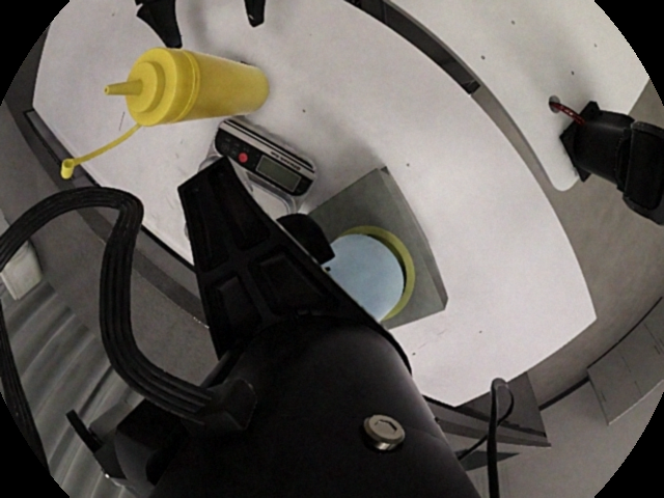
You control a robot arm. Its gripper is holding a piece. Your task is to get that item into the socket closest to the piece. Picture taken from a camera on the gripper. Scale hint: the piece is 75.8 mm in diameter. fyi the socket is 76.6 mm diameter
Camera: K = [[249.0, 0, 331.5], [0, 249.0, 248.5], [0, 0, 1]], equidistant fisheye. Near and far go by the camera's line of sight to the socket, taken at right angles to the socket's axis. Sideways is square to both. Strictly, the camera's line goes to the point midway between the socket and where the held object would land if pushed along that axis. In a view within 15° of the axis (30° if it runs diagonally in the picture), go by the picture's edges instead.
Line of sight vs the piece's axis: 38°

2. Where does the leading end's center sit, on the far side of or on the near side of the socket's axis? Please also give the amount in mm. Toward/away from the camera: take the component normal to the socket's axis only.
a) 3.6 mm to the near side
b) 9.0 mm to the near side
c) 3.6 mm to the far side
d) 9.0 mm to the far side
a

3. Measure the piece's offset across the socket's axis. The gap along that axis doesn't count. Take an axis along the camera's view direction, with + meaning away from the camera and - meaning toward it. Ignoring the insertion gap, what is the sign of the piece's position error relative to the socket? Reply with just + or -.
-
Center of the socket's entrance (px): (365,275)
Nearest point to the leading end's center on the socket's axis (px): (357,279)

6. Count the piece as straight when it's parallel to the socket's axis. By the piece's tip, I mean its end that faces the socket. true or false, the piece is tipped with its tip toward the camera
true
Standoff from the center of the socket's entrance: 17.8 mm
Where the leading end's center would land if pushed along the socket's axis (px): (368,273)
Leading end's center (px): (360,277)

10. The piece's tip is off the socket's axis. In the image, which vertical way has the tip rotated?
Up

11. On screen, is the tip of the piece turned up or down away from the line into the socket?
up
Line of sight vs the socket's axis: 26°

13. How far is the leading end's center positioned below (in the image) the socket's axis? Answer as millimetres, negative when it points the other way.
-0.4

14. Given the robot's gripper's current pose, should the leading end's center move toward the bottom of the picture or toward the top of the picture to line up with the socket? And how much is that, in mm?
0.4 mm down
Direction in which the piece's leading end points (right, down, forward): [0.54, -0.32, 0.78]
